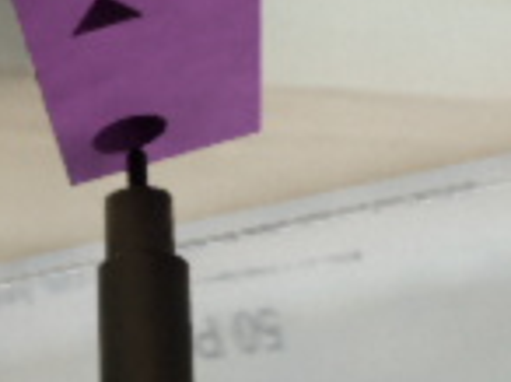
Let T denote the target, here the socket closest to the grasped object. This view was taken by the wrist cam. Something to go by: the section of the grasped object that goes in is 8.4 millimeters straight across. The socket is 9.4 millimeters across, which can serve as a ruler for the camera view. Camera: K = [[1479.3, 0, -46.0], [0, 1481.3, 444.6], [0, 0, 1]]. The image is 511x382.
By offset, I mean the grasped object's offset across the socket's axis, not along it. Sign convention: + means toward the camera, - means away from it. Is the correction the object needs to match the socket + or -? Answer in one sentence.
The correction is +.
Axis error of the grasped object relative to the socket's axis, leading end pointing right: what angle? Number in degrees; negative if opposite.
+12.2
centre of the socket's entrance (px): (129,134)
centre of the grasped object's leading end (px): (136,148)
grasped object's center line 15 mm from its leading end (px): (140,262)
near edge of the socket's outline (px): (124,118)
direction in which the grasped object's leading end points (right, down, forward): [0.00, -0.97, 0.25]
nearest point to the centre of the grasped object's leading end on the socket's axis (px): (131,142)
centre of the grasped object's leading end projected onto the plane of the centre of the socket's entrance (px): (134,140)
